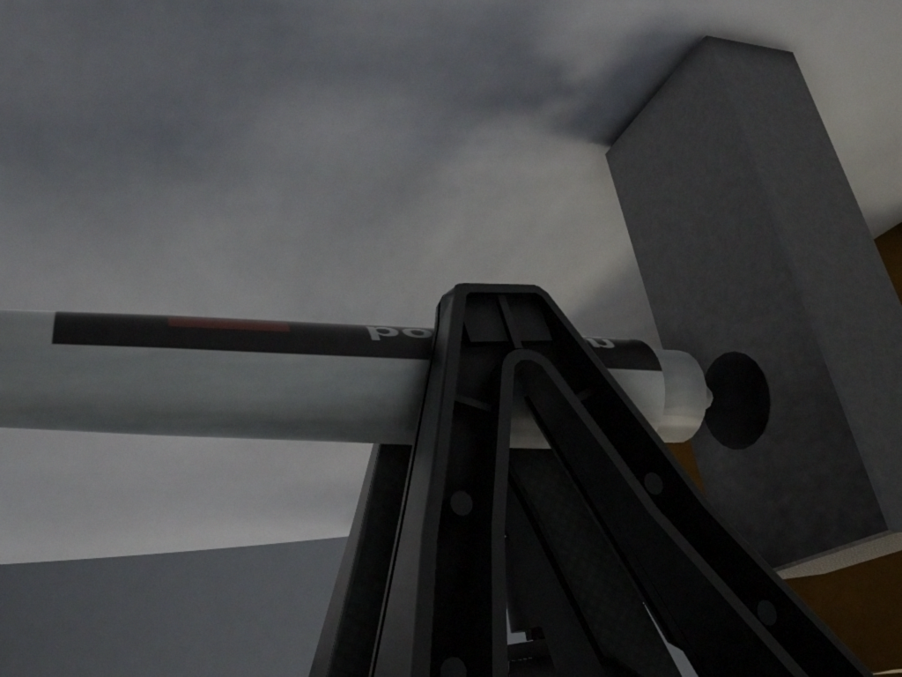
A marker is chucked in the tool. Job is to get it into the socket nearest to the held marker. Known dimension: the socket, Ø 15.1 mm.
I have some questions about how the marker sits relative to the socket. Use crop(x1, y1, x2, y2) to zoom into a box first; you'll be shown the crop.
crop(450, 110, 880, 540)
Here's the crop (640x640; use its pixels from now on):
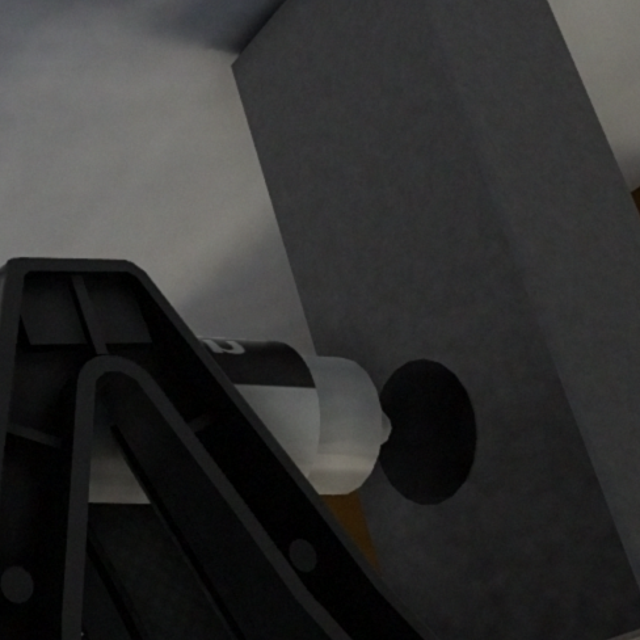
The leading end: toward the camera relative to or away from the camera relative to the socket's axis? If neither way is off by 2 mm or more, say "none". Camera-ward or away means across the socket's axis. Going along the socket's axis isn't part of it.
none
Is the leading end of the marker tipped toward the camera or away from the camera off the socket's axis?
toward
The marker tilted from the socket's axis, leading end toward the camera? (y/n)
yes
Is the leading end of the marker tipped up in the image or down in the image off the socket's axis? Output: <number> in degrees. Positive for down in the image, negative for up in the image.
3
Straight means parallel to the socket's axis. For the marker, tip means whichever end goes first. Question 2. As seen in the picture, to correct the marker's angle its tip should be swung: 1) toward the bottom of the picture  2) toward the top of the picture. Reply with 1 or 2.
2
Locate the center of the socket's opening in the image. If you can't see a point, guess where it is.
[422, 431]
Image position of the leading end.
[386, 428]
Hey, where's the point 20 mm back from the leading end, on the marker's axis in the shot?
[219, 421]
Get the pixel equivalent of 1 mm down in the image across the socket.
9.6
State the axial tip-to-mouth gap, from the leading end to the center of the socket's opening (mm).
4
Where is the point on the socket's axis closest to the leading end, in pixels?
[390, 432]
